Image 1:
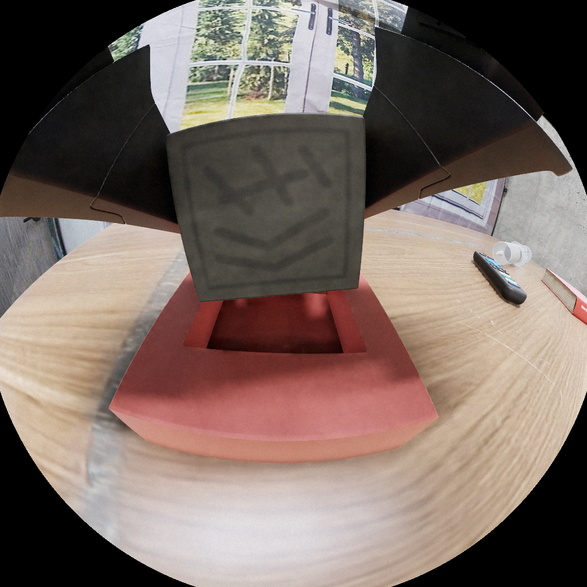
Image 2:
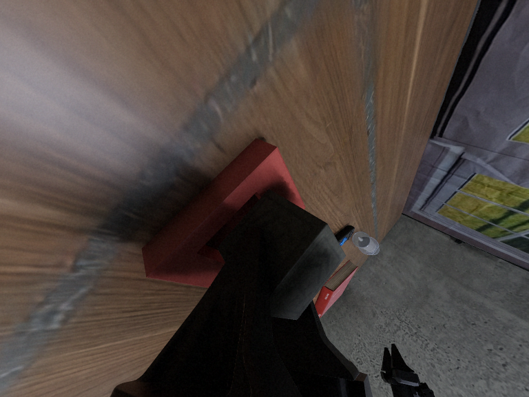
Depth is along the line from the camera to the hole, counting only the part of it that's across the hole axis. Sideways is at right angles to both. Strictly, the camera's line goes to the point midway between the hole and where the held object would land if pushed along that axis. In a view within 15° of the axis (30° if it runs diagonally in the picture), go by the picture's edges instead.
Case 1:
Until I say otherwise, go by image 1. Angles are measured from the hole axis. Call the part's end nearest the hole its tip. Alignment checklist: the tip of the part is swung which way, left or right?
right
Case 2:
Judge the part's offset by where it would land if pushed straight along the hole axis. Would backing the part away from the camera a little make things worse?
Yes
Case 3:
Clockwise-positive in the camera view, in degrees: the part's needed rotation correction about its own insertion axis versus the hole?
2°
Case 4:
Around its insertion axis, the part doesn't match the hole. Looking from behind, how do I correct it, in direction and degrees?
Clockwise by 2°
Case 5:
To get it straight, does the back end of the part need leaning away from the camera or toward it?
Toward the camera
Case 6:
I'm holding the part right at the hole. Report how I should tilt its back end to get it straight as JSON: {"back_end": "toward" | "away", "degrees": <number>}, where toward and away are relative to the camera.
{"back_end": "toward", "degrees": 2}
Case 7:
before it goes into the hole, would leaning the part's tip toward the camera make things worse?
yes
